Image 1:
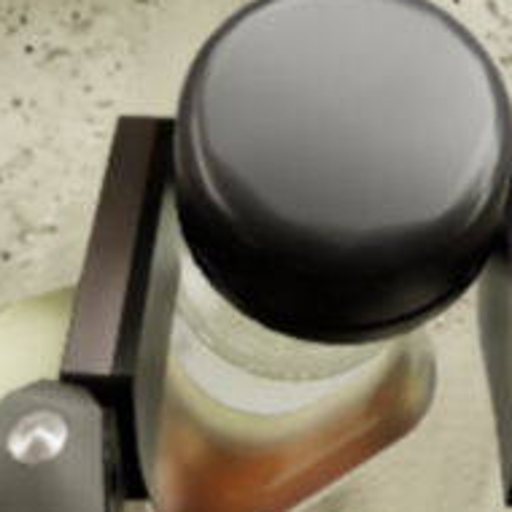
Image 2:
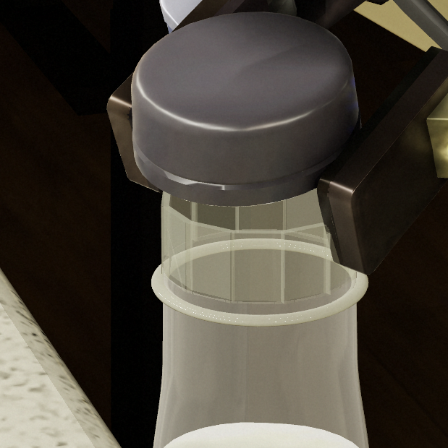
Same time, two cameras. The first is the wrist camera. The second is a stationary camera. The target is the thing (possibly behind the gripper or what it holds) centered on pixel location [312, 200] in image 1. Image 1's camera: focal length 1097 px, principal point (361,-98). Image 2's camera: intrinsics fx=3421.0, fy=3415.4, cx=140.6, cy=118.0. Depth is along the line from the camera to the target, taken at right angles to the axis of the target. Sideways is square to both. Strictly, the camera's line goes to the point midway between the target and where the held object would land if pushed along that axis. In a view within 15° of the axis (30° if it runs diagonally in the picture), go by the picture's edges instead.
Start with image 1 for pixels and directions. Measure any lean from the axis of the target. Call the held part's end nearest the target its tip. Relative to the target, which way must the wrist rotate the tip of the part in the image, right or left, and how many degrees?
Left, 9 degrees

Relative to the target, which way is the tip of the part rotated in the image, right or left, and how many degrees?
Right, 9 degrees

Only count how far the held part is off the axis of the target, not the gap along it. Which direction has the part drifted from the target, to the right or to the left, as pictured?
It has drifted to the right.

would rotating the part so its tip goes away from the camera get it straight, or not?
yes

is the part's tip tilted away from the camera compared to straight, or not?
no

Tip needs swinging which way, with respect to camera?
Away from the camera.

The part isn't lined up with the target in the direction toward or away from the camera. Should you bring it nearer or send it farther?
Nearer

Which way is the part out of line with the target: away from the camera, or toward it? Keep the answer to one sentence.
It is out of line away from the camera.

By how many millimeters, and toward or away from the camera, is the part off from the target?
0.9 mm away from the camera.
